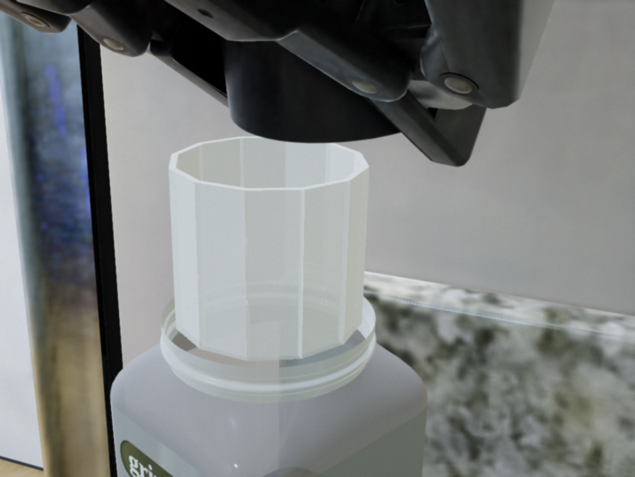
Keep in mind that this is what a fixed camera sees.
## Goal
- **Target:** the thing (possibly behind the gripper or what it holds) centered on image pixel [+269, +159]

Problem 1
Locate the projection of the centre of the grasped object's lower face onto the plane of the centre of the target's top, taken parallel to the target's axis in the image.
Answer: (338, 150)
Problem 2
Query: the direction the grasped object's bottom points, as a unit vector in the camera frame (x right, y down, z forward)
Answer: [0.08, 0.89, 0.45]
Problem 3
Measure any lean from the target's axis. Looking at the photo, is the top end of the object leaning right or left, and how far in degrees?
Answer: Left, 6°
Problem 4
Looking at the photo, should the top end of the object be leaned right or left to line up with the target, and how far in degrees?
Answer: Right, 6°
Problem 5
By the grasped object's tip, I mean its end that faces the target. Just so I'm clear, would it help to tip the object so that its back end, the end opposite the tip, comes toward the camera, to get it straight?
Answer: No
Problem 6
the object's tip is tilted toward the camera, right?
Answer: no
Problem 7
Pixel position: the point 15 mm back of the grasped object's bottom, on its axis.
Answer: (335, 34)
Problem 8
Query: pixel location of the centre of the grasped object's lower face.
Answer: (340, 105)
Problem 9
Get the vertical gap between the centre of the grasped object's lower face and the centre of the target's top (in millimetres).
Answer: 9.8
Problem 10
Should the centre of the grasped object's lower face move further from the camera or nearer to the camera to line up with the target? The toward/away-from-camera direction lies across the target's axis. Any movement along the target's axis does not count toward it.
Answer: nearer
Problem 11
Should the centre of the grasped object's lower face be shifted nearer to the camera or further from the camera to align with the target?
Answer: nearer
